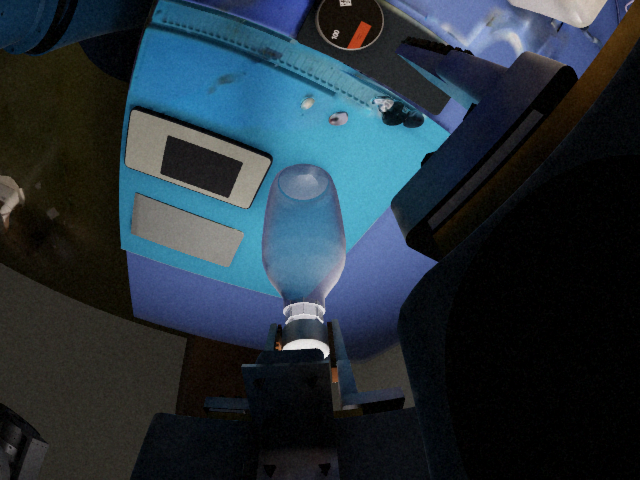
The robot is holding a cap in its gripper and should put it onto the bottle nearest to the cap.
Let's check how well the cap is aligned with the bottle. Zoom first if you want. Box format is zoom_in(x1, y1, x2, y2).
zoom_in(260, 280, 360, 380)
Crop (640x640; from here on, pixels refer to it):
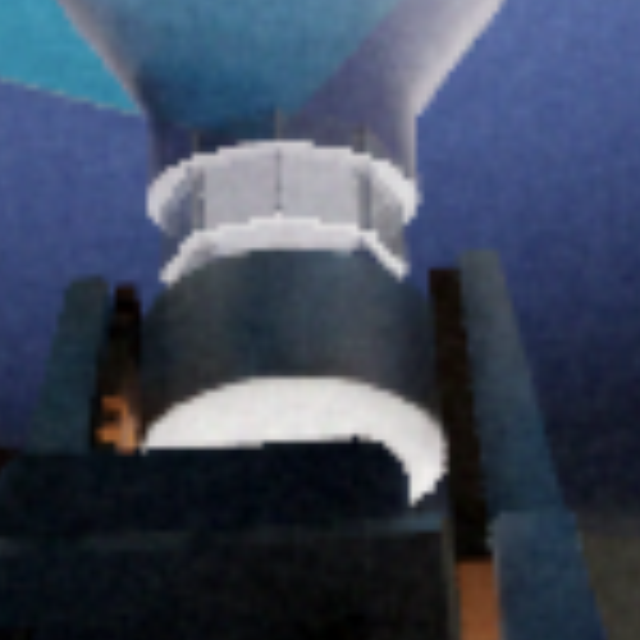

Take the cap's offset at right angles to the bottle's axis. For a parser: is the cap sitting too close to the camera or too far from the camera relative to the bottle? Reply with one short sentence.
It is too far from the camera.

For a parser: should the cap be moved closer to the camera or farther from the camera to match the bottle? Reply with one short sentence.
It should be moved closer to the camera.

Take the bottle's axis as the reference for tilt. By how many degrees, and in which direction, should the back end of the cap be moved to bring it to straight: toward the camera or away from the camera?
12°, away from the camera

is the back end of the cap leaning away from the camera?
no

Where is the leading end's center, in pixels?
[289, 333]

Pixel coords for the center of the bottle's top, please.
[284, 274]

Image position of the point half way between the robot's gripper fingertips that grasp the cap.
[289, 328]

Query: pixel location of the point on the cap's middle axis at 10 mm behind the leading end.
[291, 414]

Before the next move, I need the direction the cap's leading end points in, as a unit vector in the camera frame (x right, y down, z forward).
[-0.05, -0.56, 0.82]

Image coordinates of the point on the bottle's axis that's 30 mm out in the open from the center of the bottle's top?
[289, 556]

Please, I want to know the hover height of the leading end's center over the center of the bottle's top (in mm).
5.0

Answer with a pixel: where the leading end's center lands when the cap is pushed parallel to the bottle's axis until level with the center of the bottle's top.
[289, 289]
